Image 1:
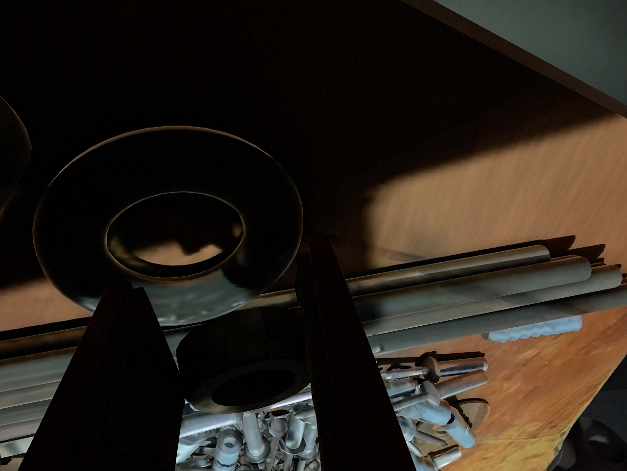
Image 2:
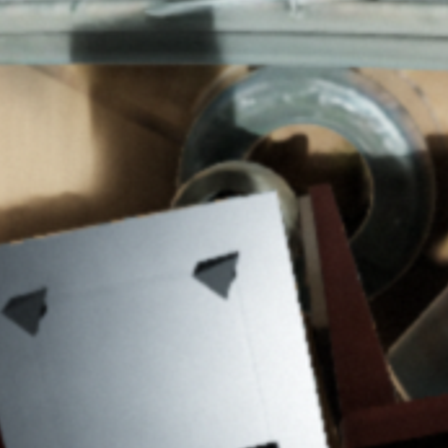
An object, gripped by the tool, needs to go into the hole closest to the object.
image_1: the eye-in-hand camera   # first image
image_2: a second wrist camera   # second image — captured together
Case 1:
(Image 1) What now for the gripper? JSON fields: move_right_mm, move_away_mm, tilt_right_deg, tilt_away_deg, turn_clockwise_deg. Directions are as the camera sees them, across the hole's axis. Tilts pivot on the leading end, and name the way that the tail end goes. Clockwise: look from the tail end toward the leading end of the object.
{"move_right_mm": -8.8, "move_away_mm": 0.4, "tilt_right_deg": -1, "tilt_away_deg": -8, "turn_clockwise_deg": 0}
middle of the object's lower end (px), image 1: (244, 342)
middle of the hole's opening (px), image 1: (179, 256)
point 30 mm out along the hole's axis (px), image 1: (197, 393)
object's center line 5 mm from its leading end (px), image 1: (250, 369)
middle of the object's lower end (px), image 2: (237, 226)
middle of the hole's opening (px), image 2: (302, 196)
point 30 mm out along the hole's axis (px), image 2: (282, 235)
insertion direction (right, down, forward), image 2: [0.13, -0.28, 0.95]
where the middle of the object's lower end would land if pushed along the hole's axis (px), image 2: (257, 197)
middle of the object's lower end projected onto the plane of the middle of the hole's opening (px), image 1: (224, 247)
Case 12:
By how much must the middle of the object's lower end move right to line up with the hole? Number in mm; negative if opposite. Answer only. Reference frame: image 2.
8.8
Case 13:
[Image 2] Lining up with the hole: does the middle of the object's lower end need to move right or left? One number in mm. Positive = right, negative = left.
8.8
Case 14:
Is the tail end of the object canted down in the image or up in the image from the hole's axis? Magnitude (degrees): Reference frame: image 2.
up, 8.4 degrees
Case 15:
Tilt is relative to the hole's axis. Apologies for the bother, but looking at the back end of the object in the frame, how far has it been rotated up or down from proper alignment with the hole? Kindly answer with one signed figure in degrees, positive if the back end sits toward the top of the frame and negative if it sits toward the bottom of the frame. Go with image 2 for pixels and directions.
+8.4°
